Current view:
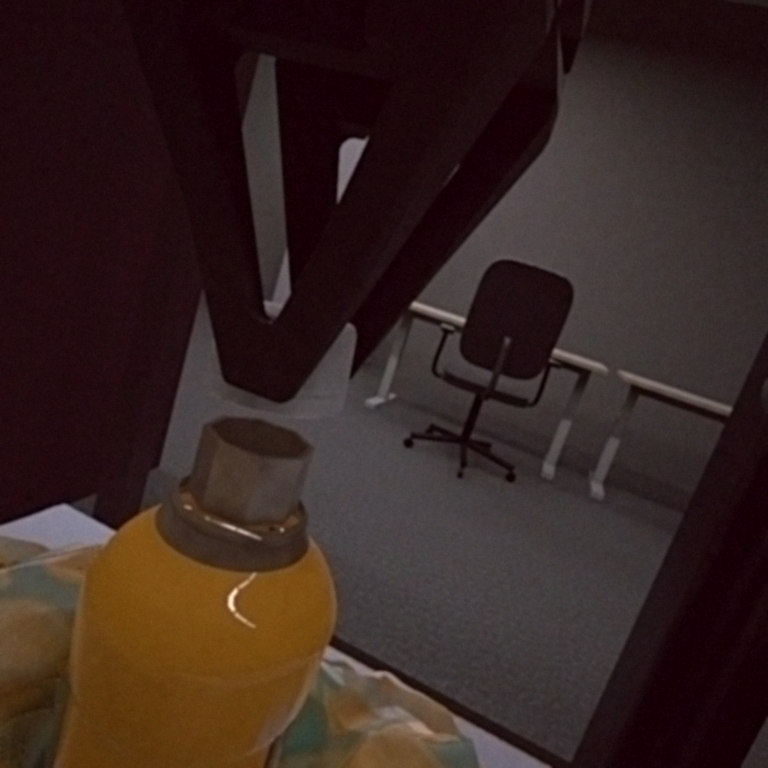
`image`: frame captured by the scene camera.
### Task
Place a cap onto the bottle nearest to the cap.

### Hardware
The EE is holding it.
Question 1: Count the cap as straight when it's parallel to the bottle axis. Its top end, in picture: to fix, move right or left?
right

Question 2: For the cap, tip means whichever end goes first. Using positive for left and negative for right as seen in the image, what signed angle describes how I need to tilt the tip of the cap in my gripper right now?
4°

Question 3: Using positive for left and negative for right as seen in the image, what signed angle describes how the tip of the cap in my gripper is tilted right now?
-4°
